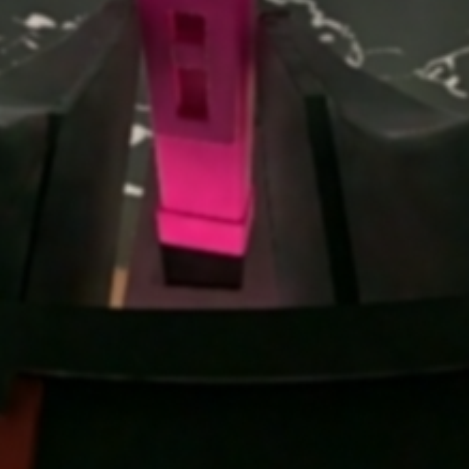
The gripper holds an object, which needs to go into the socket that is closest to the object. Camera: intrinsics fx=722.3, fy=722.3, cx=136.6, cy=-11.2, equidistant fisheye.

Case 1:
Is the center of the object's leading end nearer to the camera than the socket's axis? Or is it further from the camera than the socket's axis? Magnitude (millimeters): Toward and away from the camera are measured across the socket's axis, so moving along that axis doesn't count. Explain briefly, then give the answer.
Leading end at (206, 228), socket at (198, 261)
Gap along the axis ≈ 19.4 mm
Pushed straight in, it lands at (208, 260)
Its miss has a component of 0.1 px nearer to the camera
Scale that way ≈ 2.79 px/mm
Offset = 0.1 / 2.79 = 0.0 mm
=> 0.0 mm

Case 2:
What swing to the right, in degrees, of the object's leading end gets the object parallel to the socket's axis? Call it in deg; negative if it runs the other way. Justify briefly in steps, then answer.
Leading end at (206, 228)
50 mm back along its center line: (203, 116)
If it were straight, that would be at (201, 116)
The difference has a component of 2.1 px to the right
At about 4.29 px/mm, that's 2.1 / 4.29 = 0.5 mm
Its rear end leans asin(0.5 / 50) = 1° that way, so its leading end points to the left
=> 1

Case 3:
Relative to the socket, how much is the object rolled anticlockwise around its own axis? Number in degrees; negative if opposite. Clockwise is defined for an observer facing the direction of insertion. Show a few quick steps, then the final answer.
Across its leading end, its midline runs from (166, 221) to (248, 235)
Matched to the socket, that would run from (165, 225) to (248, 230)
So it's rolled about 7° clockwise
=> -7

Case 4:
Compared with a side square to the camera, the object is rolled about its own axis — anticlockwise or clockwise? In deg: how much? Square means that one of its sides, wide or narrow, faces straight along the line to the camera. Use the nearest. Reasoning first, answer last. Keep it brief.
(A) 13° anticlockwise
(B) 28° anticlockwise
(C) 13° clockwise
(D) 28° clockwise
Across its leading end, its midline runs from (166, 221) to (248, 235)
Square to the camera, that would run from (164, 229) to (248, 226)
So it's rolled about 13° clockwise
=> C
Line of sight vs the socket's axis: 29°
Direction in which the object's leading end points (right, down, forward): [0.09, 0.77, 0.63]
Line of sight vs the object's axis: 31°
